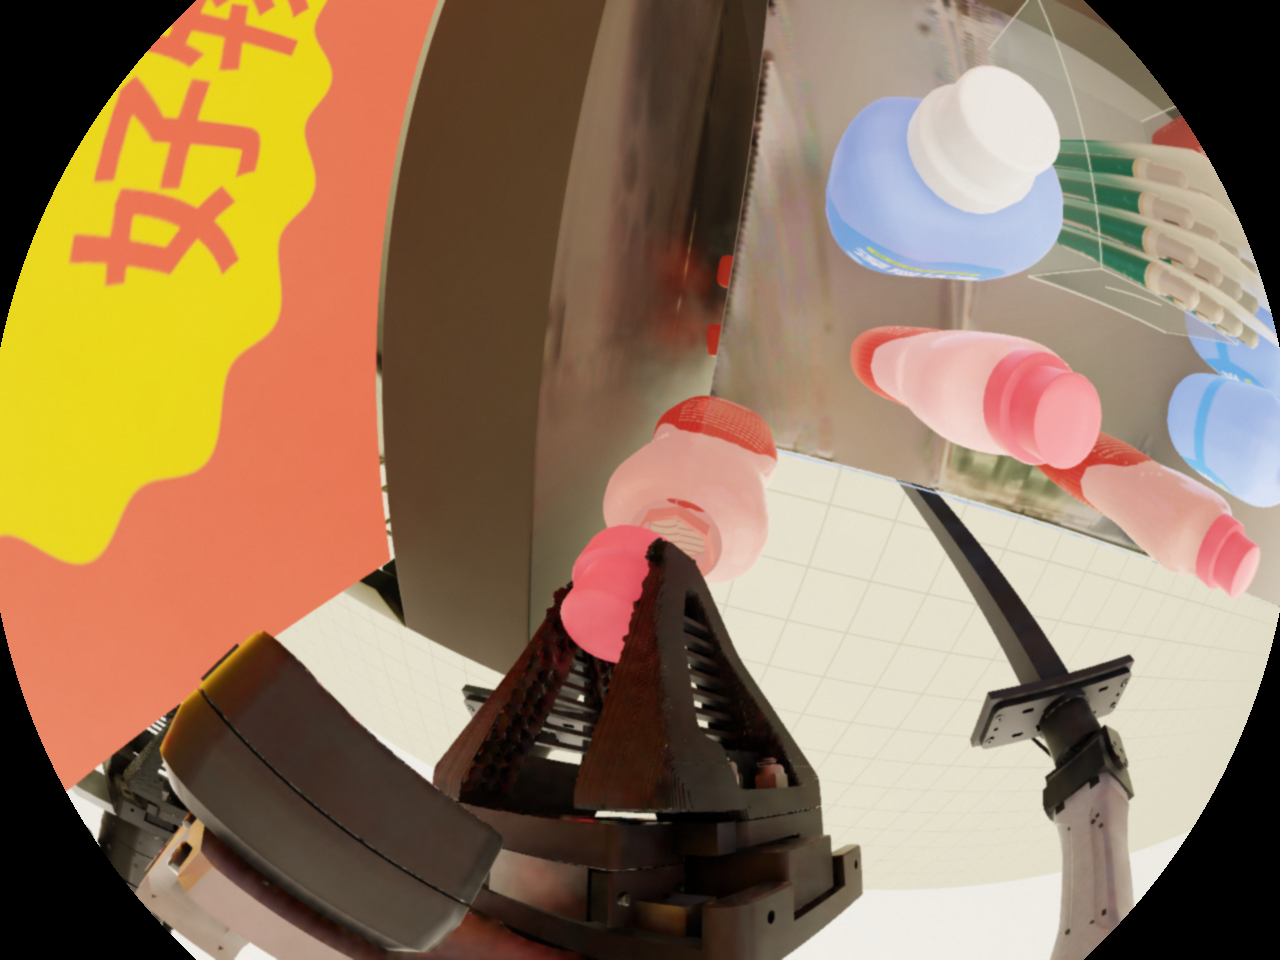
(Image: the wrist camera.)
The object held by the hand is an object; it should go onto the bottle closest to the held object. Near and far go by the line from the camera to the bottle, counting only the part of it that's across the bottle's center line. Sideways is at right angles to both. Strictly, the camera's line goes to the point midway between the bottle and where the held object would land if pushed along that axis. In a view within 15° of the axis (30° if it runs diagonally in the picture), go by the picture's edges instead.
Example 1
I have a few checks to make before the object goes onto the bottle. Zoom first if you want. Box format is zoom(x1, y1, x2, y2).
zoom(510, 470, 710, 670)
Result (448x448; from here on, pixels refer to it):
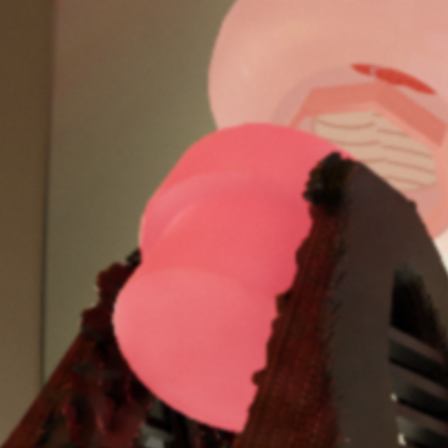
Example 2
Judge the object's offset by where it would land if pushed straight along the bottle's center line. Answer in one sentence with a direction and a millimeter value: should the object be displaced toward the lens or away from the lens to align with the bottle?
It should be displaced 3.3 mm toward the lens.
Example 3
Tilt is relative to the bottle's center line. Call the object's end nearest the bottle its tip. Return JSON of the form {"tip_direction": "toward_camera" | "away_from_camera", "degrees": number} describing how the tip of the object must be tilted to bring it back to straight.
{"tip_direction": "away_from_camera", "degrees": 5.3}
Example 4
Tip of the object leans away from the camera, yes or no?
No
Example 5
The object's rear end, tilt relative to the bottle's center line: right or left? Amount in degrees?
0.7° left
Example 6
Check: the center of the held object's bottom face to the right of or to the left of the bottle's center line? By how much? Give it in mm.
6.5 mm left
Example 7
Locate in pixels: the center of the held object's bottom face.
(283, 234)
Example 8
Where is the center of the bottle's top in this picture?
(355, 188)
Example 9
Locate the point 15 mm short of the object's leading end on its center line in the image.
(246, 299)
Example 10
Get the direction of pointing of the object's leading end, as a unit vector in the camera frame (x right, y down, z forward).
[0.32, -0.40, 0.86]
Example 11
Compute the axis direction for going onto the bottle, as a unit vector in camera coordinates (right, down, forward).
[0.27, -0.33, 0.90]
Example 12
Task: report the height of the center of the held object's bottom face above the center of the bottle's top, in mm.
14.5
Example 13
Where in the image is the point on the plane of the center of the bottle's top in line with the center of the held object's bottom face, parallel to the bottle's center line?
(309, 186)
